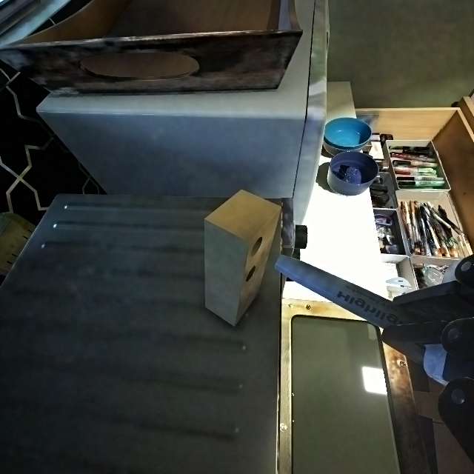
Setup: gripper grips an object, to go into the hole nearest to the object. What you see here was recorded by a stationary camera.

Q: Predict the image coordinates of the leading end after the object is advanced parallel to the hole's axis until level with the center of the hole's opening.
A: (255, 249)
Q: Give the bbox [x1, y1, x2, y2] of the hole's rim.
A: [250, 236, 262, 256]
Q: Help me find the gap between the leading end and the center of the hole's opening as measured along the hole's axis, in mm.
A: 15.5
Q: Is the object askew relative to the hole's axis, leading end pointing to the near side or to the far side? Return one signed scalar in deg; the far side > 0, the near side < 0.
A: 2
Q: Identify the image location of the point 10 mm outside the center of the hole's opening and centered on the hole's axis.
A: (271, 254)
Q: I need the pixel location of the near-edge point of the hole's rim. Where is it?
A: (253, 245)
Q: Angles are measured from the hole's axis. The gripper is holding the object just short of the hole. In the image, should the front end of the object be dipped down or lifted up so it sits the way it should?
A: up
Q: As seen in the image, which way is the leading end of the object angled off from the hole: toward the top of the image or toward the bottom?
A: bottom
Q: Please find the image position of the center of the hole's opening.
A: (256, 246)
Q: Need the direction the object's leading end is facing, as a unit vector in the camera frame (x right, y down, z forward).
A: [-0.83, -0.41, 0.37]
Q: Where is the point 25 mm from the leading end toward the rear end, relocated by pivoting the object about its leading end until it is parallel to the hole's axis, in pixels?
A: (318, 282)
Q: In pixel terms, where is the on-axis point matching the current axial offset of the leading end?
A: (279, 258)
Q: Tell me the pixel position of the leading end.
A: (278, 261)
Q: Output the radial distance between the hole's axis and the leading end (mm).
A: 1.6
